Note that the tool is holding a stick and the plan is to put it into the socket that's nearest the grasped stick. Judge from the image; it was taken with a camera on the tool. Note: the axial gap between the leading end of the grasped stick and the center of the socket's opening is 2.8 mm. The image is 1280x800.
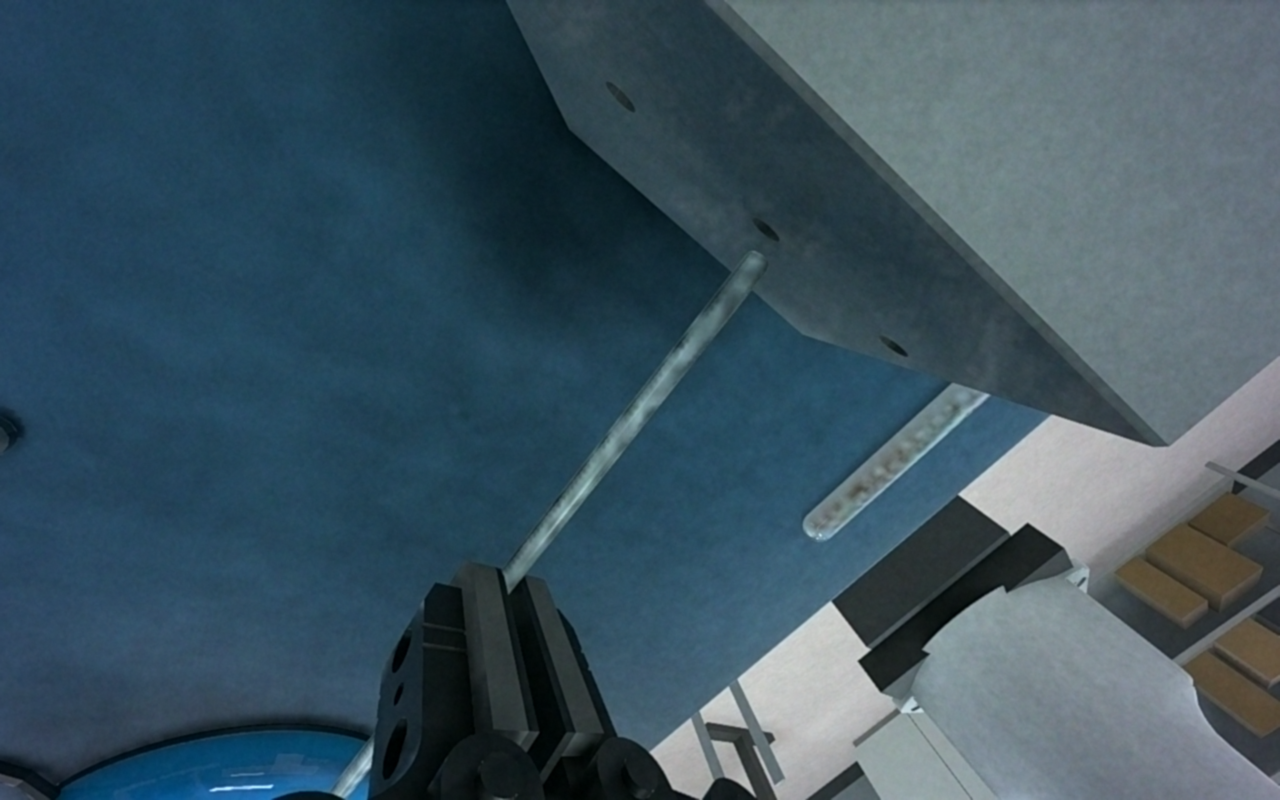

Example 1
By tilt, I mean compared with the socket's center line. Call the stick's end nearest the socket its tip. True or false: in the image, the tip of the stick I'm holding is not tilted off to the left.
False

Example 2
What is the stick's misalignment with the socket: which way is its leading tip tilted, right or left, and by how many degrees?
Left, 2 degrees

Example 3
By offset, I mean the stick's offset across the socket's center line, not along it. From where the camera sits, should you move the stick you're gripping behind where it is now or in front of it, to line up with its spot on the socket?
In front

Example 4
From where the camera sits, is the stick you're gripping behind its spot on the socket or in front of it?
Behind

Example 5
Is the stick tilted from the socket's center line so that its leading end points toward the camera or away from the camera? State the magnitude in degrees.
0°

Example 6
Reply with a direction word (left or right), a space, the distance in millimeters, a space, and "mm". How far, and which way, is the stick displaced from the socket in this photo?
right 2.2 mm

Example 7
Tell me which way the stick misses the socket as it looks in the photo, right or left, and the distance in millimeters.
Right, 2.2 millimeters

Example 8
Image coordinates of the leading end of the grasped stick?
[761, 256]

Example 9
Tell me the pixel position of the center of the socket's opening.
[765, 229]

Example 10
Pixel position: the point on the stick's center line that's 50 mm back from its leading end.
[584, 481]

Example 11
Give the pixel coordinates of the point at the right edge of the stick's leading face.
[771, 264]

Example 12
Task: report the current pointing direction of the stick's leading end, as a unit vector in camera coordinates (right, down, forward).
[0.60, -0.77, -0.21]

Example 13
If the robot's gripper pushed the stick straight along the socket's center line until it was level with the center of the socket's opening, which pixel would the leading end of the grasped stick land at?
[773, 241]

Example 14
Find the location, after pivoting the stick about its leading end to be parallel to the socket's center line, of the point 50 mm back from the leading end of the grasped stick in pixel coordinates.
[576, 475]
